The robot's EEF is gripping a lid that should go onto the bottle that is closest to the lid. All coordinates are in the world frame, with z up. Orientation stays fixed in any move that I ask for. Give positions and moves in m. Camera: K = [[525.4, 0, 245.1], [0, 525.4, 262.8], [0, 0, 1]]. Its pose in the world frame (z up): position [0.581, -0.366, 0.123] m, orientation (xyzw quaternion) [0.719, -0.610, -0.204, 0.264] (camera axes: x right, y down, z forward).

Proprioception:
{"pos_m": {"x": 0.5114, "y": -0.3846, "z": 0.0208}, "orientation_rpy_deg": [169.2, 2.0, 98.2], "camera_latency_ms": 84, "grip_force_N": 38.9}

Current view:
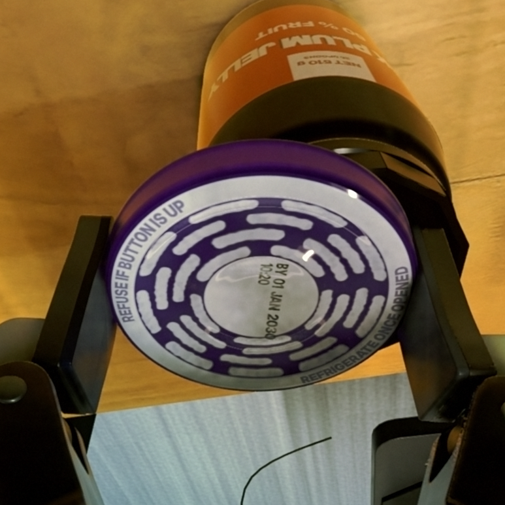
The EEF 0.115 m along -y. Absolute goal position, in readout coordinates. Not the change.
{"x": 0.5114, "y": -0.4996, "z": 0.0208}

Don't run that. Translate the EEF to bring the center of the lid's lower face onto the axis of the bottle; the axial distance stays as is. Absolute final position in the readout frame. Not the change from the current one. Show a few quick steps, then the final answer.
Now at {"x": 0.5114, "y": -0.3846, "z": 0.0208}
Move by {"x": -0.0021, "y": -0.0197, "z": 0.0000}
x: 0.5114 - 0.0021 = 0.5093
y: -0.3846 - 0.0197 = -0.4043
z: 0.0208 + 0.0000 = 0.0208
=> {"x": 0.5093, "y": -0.4043, "z": 0.0208}
